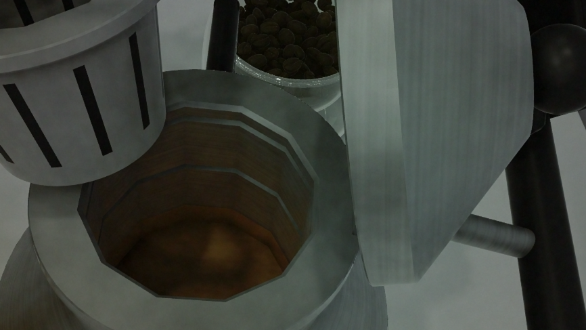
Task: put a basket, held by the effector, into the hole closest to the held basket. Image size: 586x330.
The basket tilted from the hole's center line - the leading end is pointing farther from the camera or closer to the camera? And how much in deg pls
closer, 12°
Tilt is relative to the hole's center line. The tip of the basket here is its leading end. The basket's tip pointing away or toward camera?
toward
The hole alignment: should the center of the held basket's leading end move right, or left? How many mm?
right, 23.0 mm
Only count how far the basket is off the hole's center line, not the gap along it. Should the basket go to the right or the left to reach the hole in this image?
The right
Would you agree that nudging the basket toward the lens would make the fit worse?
No
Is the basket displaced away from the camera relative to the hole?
Yes
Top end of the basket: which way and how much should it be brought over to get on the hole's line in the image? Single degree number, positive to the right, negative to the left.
10°
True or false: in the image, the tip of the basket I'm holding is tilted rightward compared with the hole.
True
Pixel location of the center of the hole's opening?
(203, 193)
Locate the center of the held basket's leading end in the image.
(82, 126)
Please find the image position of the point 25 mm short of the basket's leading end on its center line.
(40, 22)
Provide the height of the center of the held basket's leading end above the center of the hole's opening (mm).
4.8 mm
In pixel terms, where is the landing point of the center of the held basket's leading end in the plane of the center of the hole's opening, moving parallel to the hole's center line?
(84, 140)
